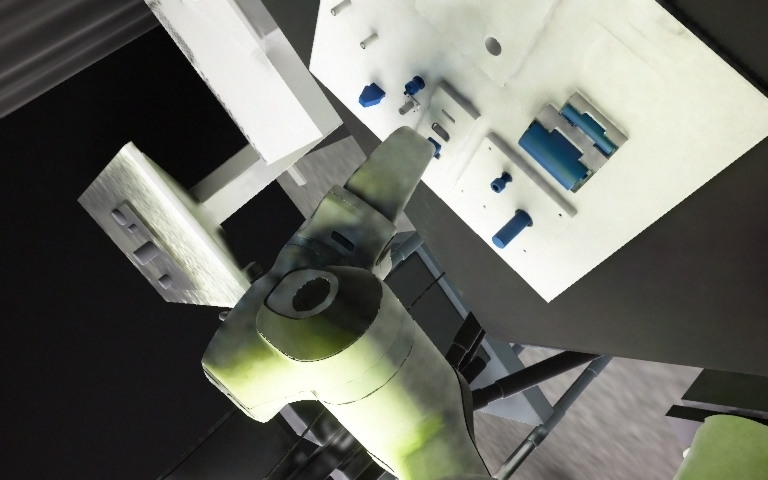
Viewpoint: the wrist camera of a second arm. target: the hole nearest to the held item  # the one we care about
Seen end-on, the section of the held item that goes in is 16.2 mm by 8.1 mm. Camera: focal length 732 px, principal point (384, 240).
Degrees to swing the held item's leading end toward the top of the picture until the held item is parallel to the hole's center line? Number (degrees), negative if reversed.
-0.6
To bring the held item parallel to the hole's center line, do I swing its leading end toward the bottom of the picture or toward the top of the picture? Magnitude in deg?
Down, 0.6°
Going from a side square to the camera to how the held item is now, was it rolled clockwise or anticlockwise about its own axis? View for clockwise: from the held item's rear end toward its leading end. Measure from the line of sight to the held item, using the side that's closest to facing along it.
Anticlockwise
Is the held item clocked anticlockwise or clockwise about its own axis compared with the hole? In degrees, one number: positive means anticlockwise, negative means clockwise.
6.2
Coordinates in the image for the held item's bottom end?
(435, 143)
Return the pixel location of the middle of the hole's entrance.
(440, 132)
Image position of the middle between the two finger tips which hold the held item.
(423, 150)
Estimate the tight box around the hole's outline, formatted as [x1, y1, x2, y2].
[432, 123, 448, 140]
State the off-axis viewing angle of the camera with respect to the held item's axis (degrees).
58.1°
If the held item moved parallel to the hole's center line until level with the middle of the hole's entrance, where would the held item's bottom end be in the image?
(444, 135)
